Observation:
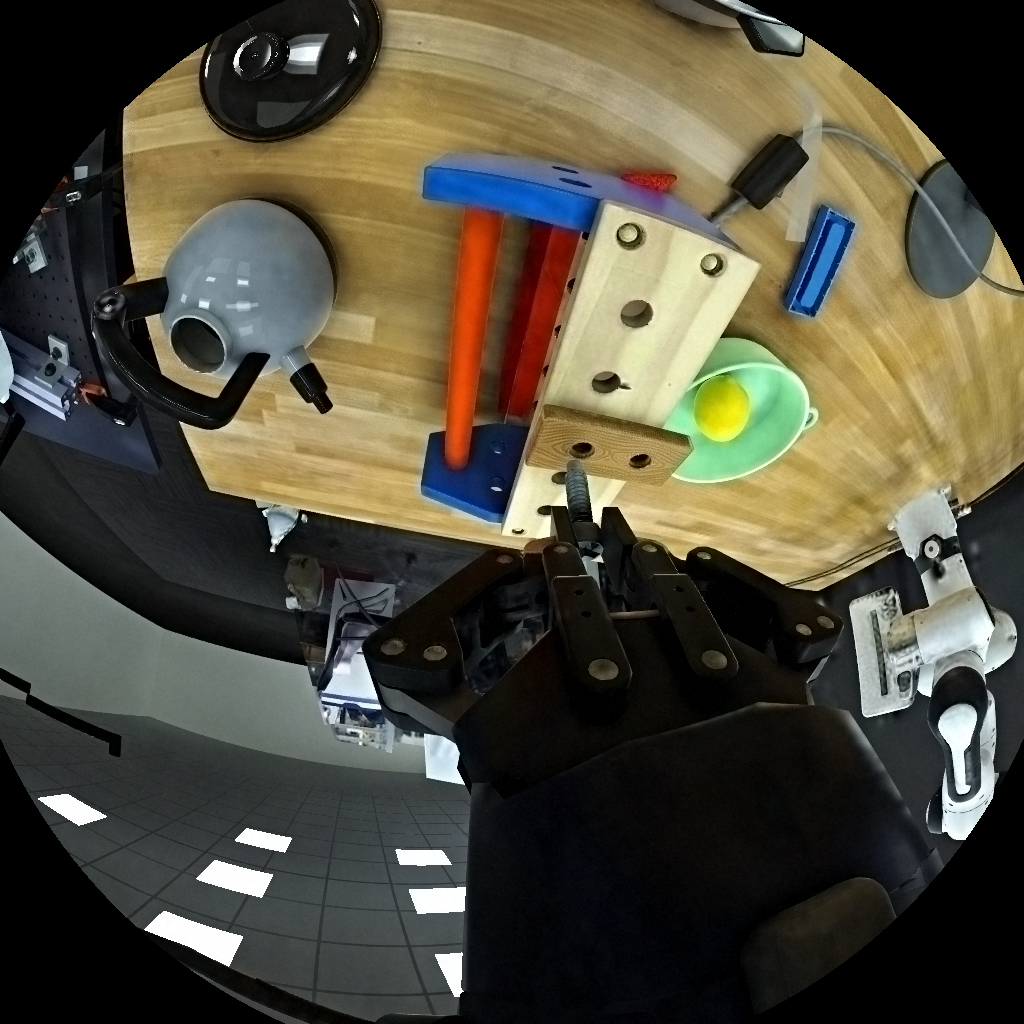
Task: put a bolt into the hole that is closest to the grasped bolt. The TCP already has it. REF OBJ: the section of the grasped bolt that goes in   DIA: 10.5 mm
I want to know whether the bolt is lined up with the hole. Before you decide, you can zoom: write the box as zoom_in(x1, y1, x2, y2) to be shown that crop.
zoom_in(480, 430, 610, 560)
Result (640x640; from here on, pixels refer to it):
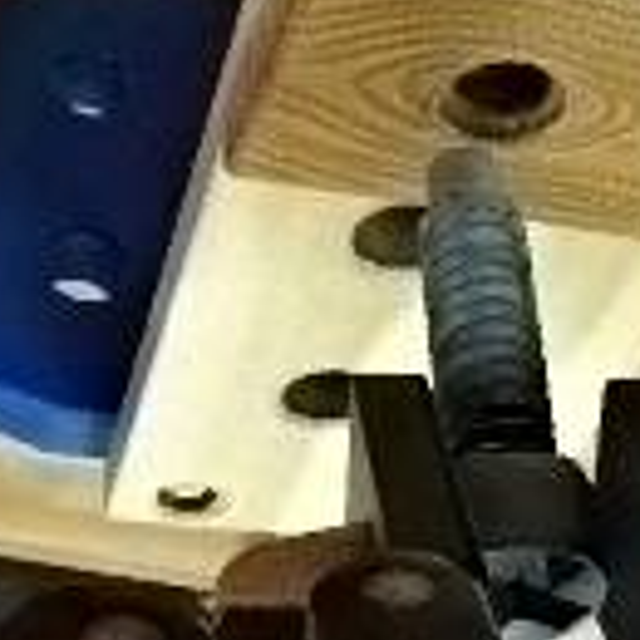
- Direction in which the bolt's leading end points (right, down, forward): [0.01, -0.80, 0.60]
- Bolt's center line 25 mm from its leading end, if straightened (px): (486, 374)
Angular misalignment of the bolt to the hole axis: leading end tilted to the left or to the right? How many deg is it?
1 degree left
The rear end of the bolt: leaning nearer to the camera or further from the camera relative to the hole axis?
Nearer
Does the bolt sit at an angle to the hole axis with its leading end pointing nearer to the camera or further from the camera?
Further
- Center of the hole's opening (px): (502, 104)
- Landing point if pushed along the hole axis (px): (455, 97)
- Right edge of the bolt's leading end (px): (503, 167)
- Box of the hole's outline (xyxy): [442, 64, 562, 141]
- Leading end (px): (463, 172)
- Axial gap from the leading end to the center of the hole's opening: 10.3 mm
